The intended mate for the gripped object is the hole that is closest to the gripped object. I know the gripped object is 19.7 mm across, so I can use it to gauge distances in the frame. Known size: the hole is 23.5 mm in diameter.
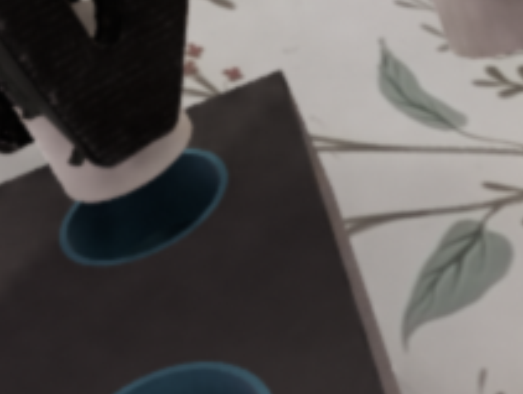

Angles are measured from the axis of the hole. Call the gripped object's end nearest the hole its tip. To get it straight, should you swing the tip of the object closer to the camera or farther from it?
farther
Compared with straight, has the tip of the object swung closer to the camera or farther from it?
closer
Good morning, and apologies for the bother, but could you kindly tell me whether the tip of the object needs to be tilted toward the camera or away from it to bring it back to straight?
Away
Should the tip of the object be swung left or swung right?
It should be swung left.
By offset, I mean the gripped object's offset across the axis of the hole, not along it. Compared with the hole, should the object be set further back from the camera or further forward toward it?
Further forward
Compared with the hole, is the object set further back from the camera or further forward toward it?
Further back
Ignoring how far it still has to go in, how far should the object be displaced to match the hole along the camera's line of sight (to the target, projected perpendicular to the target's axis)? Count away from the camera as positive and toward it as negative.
-1 mm
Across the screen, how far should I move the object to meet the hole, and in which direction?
1 mm to the left
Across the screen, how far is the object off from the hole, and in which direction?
1 mm to the right
